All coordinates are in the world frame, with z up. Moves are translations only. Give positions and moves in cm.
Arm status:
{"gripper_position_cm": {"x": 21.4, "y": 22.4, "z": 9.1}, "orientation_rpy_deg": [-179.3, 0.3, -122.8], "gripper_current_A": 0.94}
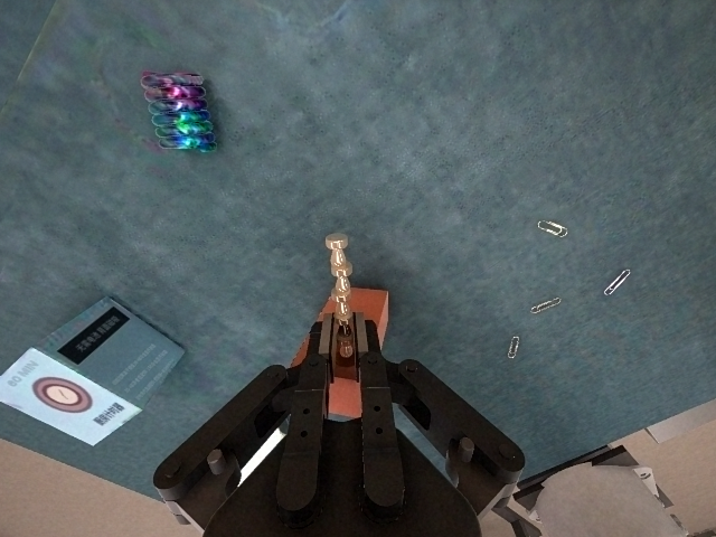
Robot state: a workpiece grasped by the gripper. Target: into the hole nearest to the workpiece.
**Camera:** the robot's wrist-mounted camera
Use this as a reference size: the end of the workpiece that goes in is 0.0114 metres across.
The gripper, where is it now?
{"x": 21.4, "y": 22.4, "z": 9.1}
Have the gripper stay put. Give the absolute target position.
{"x": 21.4, "y": 22.4, "z": 9.1}
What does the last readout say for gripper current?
0.94 A
